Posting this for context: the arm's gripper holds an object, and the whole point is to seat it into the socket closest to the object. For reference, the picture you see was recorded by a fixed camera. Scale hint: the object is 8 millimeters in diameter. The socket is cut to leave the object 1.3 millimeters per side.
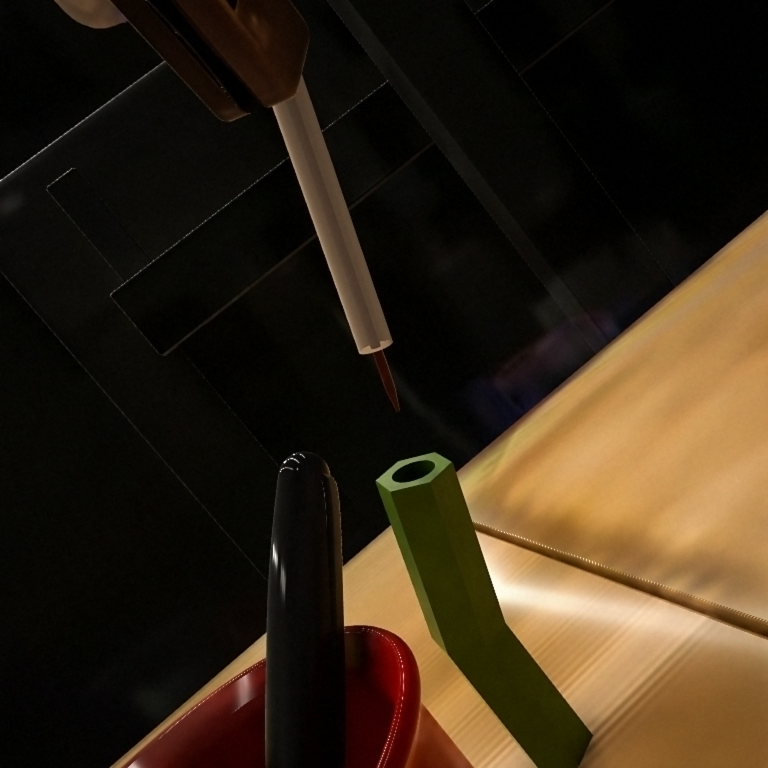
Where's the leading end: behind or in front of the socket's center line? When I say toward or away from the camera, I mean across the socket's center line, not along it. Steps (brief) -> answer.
Leading end at (398, 411), socket at (413, 471)
Gap along the axis ≈ 14.1 mm
Pushed straight in, it lands at (416, 464)
Its miss has a component of 5.3 px away from the viewer
Scale that way ≈ 1.66 px/mm
Offset = 5.3 / 1.66 = 3.2 mm
Final answer: Behind
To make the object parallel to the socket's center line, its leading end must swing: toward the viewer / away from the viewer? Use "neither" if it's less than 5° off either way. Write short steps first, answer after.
If it were straight, the object would be seen about 71° from end-on
It's seen about 72° from end-on
Its back end leans 72 - 71 = 1° away from the viewer, so its leading end points toward the viewer
Final answer: neither
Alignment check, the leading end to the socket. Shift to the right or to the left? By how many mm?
1.2 mm left
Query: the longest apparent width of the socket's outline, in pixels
45
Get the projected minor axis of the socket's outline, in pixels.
18
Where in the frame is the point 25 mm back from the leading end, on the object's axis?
(363, 310)
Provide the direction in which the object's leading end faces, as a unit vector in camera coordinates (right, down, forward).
[0.31, 0.91, 0.28]
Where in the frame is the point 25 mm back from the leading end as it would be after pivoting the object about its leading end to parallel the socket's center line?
(363, 310)
